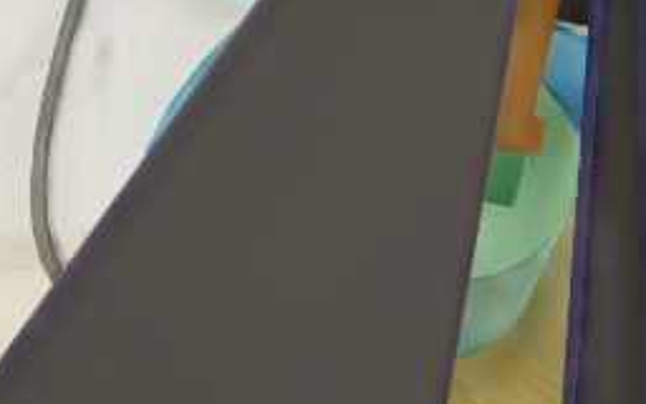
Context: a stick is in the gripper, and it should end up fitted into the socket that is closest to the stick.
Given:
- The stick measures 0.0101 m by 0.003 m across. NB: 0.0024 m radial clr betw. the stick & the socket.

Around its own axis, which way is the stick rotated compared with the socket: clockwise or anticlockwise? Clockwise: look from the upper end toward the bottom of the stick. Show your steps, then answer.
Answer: Across its bottom, its midline runs from x=455, y=135 to x=543, y=141
Matched to the socket, that would run from x=456, y=128 to x=542, y=148
So it's rolled about 9° anticlockwise
So: Anticlockwise
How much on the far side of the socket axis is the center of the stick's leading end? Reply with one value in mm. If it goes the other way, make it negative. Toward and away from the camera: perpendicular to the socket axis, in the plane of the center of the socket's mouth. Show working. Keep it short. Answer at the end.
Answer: Bottom at x=499, y=138, socket at x=460, y=163
Gap along the axis ≈ 6.2 mm
Pushed straight in, it lands at x=495, y=153
Its miss has a component of 17.7 px further from the camera
Scale that way ≈ 8.27 px/mm
Offset = 17.7 / 8.27 = 2.1 mm
So: 2.1
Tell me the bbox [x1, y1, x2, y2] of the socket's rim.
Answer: [390, 117, 529, 209]
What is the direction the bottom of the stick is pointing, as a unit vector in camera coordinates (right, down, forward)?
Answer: [-0.05, 0.34, 0.94]
